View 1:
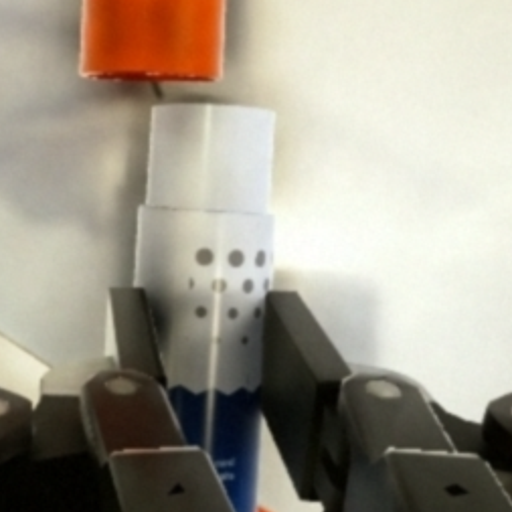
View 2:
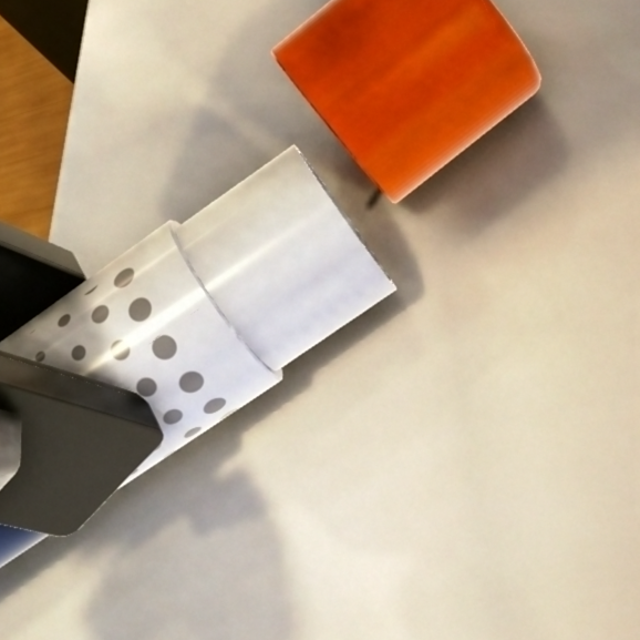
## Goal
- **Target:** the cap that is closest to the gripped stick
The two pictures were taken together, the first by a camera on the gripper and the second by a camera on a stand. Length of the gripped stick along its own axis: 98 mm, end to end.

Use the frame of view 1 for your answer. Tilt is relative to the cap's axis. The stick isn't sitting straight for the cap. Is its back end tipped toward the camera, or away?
Toward
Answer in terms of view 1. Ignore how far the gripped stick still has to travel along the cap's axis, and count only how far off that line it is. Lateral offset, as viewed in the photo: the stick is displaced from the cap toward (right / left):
Right
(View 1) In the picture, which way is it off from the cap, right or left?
right
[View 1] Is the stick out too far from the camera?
Yes
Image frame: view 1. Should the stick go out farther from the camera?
No
